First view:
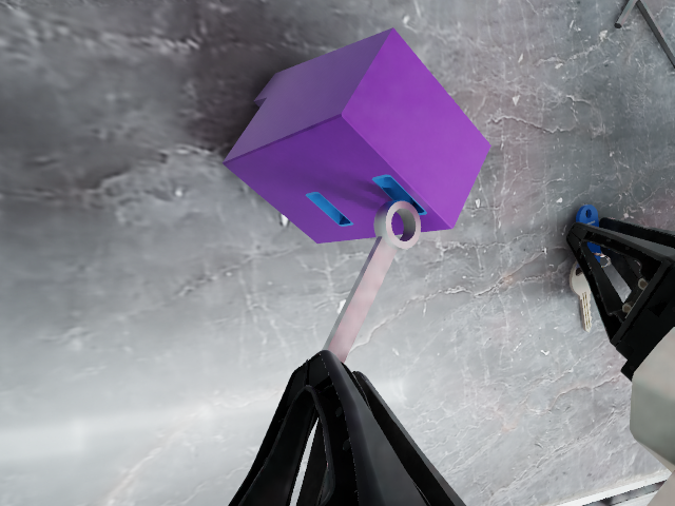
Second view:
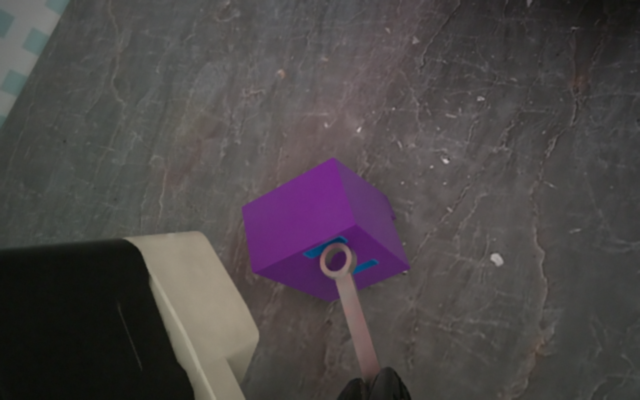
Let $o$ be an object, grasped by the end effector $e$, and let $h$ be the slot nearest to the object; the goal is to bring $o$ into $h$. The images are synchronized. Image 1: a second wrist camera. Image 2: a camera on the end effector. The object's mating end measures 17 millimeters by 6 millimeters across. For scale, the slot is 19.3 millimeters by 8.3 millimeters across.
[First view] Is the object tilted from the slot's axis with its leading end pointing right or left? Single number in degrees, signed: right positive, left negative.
-1.1
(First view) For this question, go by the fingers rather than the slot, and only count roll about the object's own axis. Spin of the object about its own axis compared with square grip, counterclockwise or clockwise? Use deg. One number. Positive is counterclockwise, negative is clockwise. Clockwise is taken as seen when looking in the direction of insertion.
-0.7
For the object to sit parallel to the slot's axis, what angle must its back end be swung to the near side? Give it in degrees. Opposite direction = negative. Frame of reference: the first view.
0.3
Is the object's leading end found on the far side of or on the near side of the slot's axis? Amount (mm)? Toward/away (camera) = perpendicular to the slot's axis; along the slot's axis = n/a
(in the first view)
Far side, 2 mm
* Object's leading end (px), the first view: x=407, y=205
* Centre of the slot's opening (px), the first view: x=399, y=196
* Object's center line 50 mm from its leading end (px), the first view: x=345, y=333
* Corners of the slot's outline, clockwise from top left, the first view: x=373, y=180, x=390, y=176, x=425, y=212, x=408, y=214
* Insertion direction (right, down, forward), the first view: [0.44, -0.82, 0.37]
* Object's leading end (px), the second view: x=333, y=245
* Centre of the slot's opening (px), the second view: x=325, y=247
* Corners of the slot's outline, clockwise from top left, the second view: x=304, y=253, x=339, y=236, x=346, y=241, x=312, y=257
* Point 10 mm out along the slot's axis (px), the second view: x=330, y=266
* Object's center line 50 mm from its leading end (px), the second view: x=366, y=351
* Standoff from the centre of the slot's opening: 1 mm
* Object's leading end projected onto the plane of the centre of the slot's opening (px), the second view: x=333, y=243
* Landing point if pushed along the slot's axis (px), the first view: x=408, y=203
